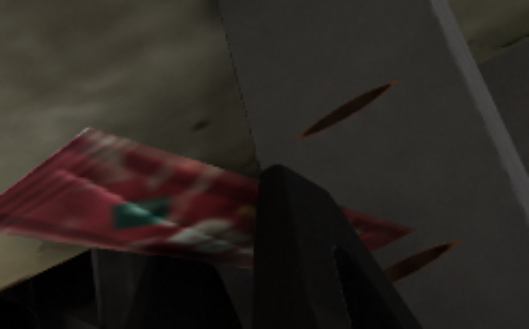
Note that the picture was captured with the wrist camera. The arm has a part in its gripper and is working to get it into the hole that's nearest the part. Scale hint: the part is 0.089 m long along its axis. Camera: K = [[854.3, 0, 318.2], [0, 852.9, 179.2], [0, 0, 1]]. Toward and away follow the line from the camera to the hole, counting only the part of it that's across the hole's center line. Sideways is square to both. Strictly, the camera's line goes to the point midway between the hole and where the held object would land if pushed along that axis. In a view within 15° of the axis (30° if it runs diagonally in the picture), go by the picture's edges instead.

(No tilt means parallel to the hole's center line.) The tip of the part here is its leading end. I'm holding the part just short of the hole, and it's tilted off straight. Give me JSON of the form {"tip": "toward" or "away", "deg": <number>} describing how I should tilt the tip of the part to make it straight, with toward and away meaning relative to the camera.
{"tip": "toward", "deg": 6}

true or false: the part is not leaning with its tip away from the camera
false

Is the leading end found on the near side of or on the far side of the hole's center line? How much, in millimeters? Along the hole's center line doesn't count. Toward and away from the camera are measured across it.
2.5 mm to the far side

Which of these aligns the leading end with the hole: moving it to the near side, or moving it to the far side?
Near side

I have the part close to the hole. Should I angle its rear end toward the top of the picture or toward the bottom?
Top

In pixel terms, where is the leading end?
(366, 254)

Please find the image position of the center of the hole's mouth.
(399, 270)

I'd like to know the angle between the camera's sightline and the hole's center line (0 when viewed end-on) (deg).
31

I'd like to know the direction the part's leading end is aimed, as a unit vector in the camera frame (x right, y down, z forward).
[0.51, 0.18, 0.84]

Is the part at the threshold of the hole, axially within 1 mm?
No

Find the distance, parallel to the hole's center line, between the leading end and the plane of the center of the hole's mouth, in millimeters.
10.1 mm

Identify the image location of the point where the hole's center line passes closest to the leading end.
(378, 256)

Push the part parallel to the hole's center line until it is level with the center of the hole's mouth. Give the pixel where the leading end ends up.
(388, 268)
